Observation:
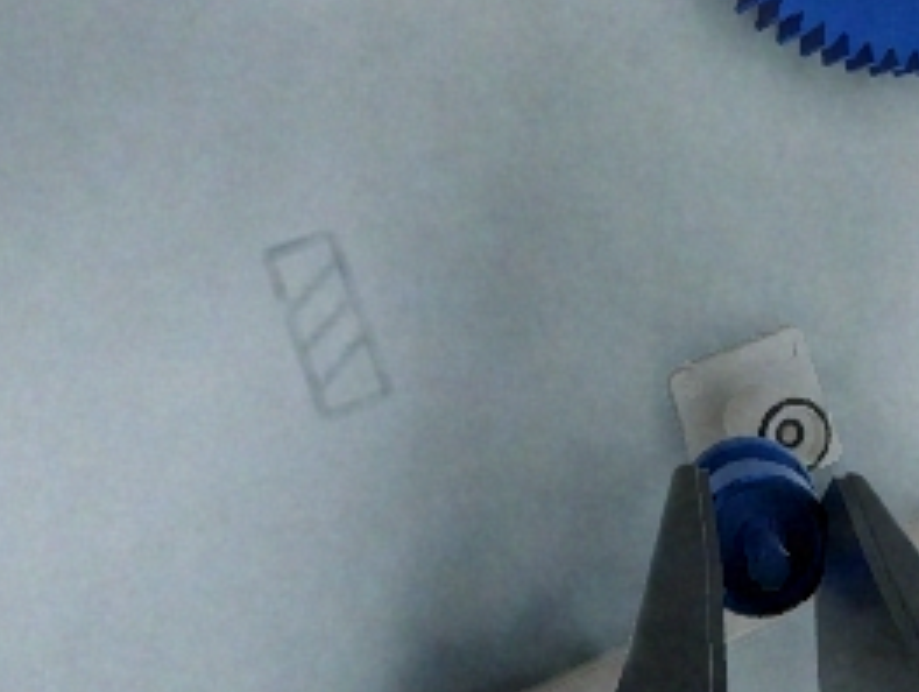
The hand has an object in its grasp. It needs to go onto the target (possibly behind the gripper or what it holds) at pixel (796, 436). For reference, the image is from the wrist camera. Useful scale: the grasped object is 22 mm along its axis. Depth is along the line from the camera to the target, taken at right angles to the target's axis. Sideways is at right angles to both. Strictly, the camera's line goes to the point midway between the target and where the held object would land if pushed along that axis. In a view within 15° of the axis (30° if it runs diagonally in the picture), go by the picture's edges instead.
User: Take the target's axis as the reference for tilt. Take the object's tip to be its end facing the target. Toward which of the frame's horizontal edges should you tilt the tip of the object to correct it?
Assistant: Toward the bottom edge
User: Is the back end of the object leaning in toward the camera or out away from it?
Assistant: toward
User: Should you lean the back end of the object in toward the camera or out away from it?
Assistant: away
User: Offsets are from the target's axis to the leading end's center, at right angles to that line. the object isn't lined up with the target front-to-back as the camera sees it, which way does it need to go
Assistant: back, away from the camera
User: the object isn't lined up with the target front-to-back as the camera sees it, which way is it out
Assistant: forward, toward the camera
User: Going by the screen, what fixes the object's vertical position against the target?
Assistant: Bring it higher
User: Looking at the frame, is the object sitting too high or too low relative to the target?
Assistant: Too low
